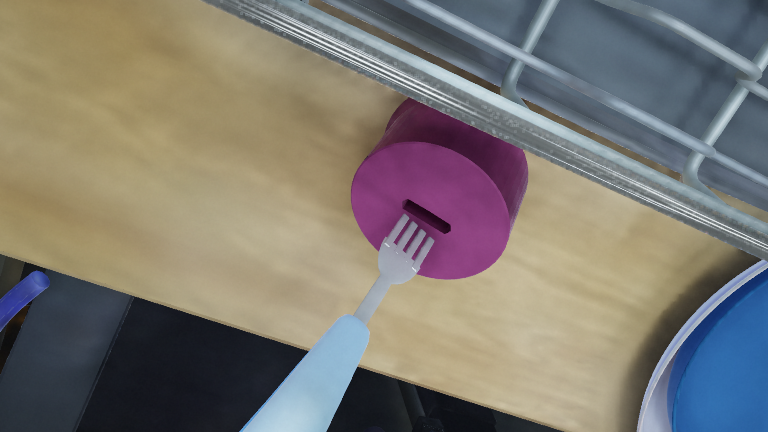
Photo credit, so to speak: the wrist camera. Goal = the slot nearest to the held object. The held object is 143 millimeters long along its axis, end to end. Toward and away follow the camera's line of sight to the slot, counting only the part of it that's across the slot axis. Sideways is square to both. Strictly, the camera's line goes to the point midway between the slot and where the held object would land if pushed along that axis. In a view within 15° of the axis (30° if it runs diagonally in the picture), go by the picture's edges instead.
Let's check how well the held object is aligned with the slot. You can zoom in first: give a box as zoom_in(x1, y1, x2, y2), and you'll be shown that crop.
zoom_in(350, 170, 520, 340)
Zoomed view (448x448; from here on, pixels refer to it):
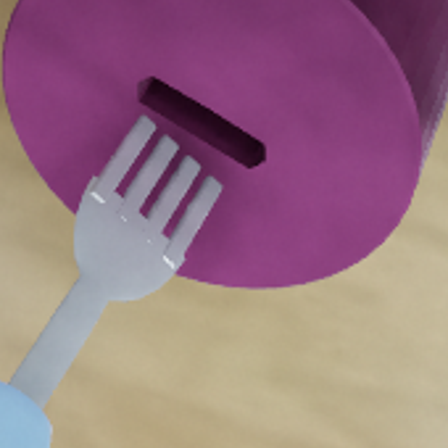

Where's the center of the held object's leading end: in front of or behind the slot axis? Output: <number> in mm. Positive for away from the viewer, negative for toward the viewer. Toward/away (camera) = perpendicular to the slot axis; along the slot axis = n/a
5.1

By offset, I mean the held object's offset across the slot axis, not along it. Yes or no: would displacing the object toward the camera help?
Yes

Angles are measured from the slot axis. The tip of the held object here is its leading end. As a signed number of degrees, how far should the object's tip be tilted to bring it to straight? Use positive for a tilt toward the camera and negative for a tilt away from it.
-5°

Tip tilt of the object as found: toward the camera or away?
As found, the tip is tilted 5° toward the camera.

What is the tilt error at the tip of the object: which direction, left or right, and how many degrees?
Right, 2°

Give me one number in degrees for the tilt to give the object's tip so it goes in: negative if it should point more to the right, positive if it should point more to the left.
+2°

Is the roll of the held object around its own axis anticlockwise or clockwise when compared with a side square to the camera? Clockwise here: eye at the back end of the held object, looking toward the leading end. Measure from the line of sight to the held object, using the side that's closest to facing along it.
Clockwise
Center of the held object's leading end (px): (182, 150)
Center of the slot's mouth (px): (201, 122)
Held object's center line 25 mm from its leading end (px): (116, 255)
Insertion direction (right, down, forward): [0.37, -0.57, 0.74]
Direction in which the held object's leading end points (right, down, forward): [0.43, -0.60, 0.67]
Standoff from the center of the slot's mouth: 2.4 mm
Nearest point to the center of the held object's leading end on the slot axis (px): (196, 130)
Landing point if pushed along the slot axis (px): (187, 142)
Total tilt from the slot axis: 5 degrees
